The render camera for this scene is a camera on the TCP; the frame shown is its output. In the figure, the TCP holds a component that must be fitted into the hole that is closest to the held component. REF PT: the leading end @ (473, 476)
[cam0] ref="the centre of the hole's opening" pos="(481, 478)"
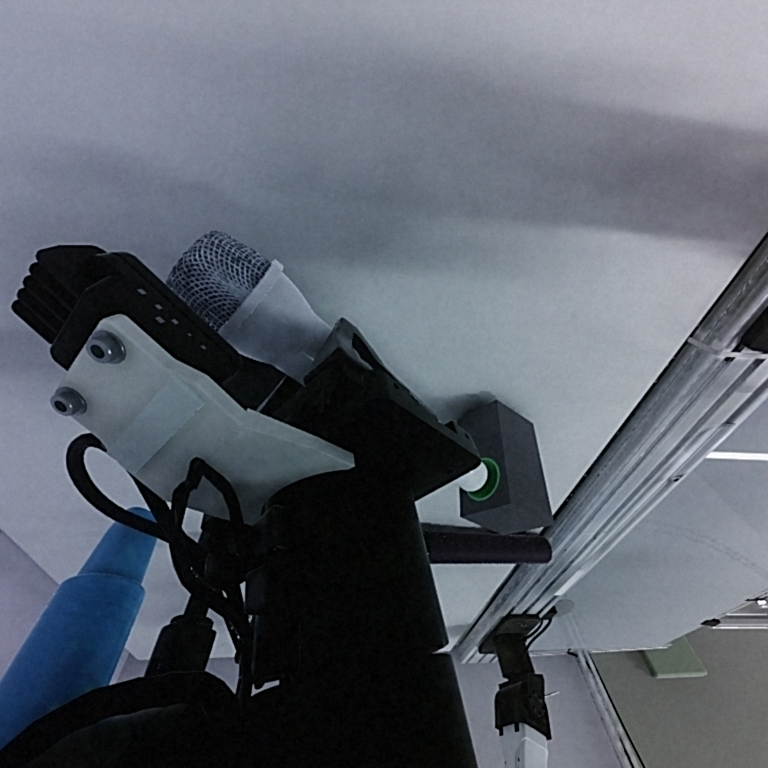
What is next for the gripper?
Swing the component's rear end 7° down in the image and 6° farther from the camera, pivoting on its leading end. Move the component 1.2 mm up in the image and 9.2 mm farther from the camera. Then slide it straight in.

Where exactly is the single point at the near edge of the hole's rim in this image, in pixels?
(495, 485)

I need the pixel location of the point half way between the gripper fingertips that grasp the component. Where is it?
(330, 344)

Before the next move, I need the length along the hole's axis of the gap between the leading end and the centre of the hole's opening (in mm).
17.4 mm

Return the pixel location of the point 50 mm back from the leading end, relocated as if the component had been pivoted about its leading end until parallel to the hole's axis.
(425, 452)

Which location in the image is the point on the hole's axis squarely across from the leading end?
(466, 471)

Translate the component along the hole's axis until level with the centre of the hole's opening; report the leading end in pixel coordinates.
(488, 483)
